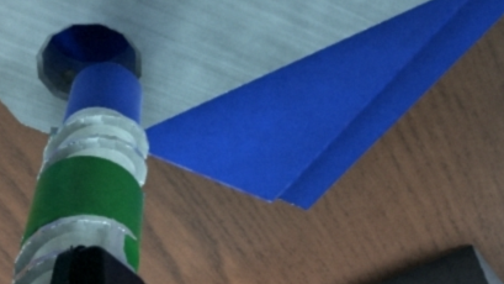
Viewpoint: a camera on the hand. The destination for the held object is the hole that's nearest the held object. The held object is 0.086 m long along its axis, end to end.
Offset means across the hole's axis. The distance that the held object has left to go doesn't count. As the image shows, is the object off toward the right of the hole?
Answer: Yes
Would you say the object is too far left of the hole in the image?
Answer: No
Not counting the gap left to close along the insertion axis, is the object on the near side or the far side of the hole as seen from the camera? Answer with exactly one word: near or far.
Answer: far
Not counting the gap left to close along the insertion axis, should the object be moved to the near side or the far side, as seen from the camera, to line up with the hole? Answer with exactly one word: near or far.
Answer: near
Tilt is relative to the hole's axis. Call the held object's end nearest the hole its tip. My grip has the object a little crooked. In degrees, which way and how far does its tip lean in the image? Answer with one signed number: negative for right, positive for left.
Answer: -4.7°
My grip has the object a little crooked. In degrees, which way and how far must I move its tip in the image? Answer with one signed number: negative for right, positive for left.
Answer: 4.7°
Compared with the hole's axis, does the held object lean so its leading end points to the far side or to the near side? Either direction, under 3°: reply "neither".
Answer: far side
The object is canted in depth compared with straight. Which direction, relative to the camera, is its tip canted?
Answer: Away from the camera
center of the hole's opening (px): (89, 66)
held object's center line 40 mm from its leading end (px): (88, 202)
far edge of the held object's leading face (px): (106, 113)
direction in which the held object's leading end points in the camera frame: [0.08, -0.52, 0.85]
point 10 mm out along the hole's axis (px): (87, 94)
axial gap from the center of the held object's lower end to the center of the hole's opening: 2.8 mm
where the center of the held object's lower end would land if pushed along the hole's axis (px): (108, 79)
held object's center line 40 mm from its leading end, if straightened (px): (105, 223)
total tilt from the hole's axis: 8.6°
